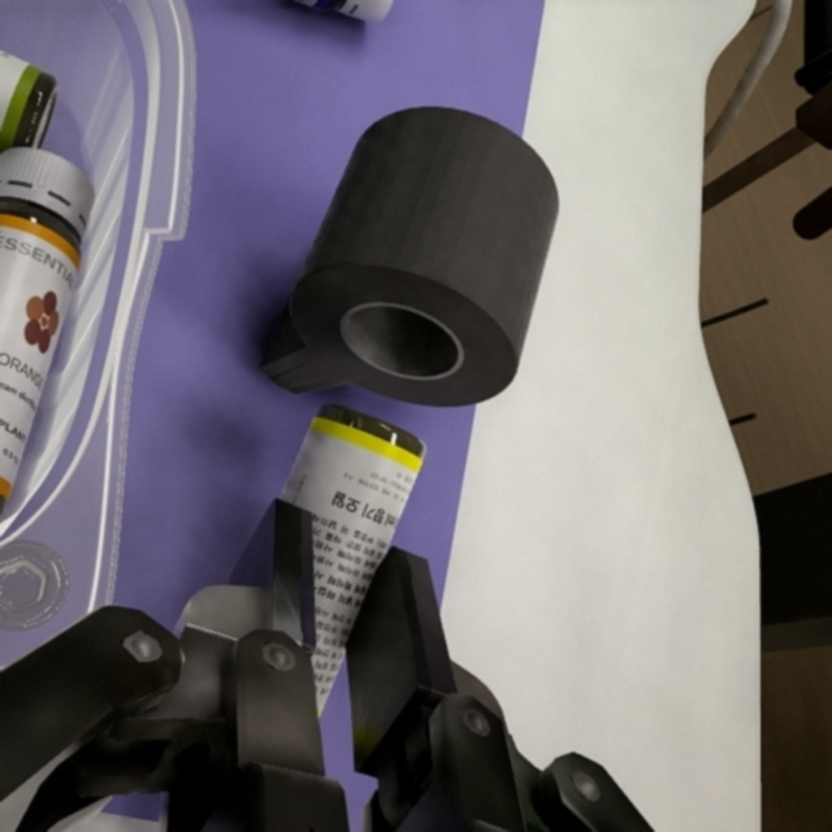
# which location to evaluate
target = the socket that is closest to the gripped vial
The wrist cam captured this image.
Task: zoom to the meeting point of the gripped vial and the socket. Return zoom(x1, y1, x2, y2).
zoom(180, 180, 630, 630)
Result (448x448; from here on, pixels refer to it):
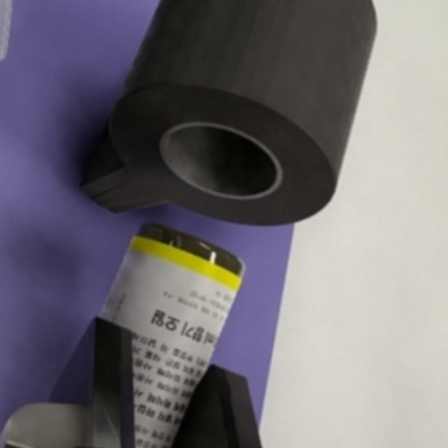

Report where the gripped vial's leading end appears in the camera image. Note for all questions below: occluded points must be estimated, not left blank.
(194, 242)

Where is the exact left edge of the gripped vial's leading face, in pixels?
(140, 221)

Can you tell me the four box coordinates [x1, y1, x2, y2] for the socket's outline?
[164, 126, 276, 196]

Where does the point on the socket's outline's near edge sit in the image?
(231, 131)

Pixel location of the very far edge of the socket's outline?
(210, 190)

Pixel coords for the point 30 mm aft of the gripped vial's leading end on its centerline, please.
(138, 380)

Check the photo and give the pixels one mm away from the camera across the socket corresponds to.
2.5

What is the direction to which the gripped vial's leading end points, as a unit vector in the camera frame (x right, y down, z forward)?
[0.37, -0.92, 0.14]

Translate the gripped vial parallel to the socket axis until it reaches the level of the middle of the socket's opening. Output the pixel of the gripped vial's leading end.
(221, 162)

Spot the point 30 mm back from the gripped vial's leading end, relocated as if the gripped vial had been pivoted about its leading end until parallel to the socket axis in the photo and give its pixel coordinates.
(148, 376)

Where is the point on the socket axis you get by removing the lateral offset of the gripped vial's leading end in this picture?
(192, 242)

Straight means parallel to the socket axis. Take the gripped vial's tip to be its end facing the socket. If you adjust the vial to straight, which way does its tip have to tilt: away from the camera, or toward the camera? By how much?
Away from the camera, 20 degrees

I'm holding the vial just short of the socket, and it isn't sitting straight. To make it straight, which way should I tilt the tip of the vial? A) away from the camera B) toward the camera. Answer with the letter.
A

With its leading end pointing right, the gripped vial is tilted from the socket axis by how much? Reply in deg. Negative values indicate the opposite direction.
3
